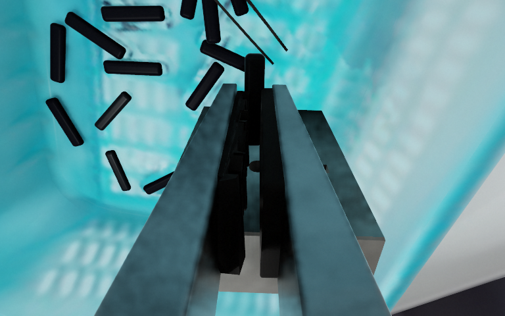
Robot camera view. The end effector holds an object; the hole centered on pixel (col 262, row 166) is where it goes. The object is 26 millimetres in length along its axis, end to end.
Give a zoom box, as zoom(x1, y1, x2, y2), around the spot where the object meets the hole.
zoom(120, 70, 350, 300)
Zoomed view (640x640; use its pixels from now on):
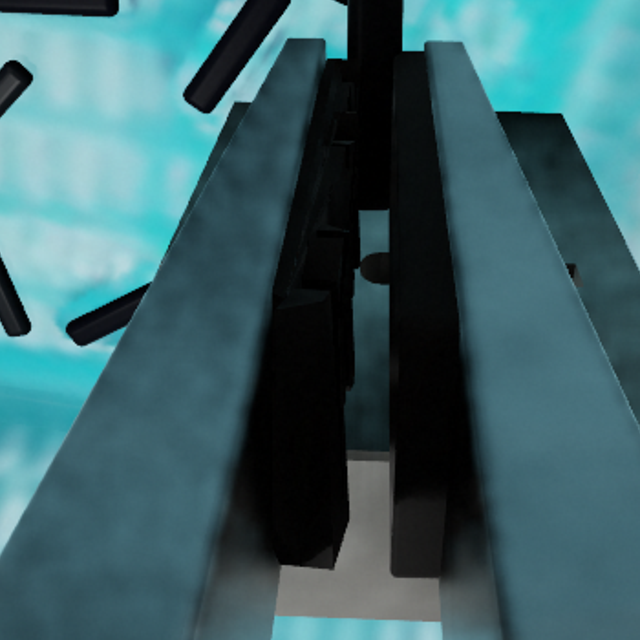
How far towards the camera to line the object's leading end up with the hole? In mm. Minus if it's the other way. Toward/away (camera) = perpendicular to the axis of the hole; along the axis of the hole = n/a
-7.2
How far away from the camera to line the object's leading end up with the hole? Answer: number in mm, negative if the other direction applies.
+7.2
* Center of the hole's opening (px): (397, 268)
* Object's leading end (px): (371, 207)
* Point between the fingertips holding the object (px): (373, 137)
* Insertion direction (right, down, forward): [-0.03, 0.87, 0.50]
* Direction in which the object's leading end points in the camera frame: [-0.02, 0.86, 0.50]
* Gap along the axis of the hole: 11.9 mm
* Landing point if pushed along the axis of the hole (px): (368, 299)
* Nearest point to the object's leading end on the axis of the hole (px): (402, 180)
